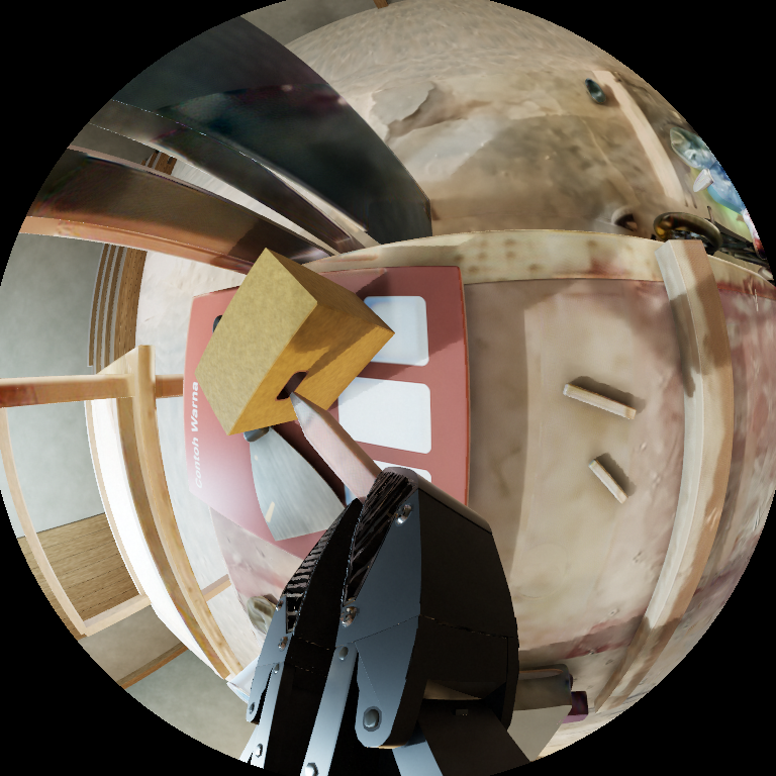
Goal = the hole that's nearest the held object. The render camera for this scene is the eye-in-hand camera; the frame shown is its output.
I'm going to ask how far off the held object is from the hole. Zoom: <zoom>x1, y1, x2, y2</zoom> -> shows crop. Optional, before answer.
<zoom>240, 320, 400, 480</zoom>
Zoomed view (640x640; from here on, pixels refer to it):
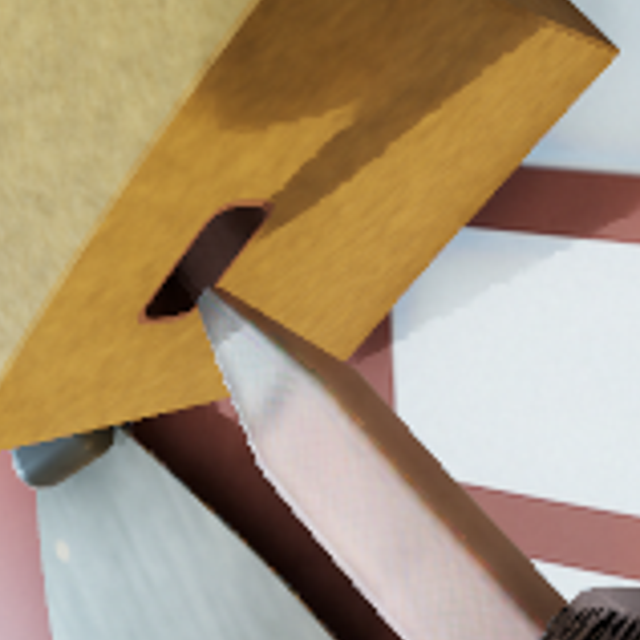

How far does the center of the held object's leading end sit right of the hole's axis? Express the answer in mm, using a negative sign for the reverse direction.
-2.2

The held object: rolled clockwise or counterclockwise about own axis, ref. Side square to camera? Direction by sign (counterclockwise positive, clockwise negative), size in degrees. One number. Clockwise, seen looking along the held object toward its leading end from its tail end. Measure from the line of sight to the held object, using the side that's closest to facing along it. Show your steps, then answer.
Across its leading end, its midline runs from (197, 304) to (212, 280)
Square to the camera, that would run from (192, 303) to (217, 282)
So it's rolled about 35° counterclockwise
Final answer: +35

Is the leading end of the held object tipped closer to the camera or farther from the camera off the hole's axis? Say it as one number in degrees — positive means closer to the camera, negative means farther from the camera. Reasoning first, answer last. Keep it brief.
If it were straight, the held object would be seen about 66° from end-on
It's seen about 61° from end-on
Its tail end leans 66 - 61 = 5° closer to the camera, so its leading end points farther from the camera
Final answer: -5
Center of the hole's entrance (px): (205, 263)
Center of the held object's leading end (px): (205, 292)
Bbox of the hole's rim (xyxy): [144, 206, 266, 318]
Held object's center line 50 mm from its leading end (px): (468, 604)
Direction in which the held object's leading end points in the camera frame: [-0.68, -0.67, 0.29]
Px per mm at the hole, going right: 8.0
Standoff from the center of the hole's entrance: 2.7 mm
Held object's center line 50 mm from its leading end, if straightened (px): (464, 613)
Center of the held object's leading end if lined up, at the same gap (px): (217, 279)
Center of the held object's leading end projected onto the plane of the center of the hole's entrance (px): (193, 276)
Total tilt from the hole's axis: 6°
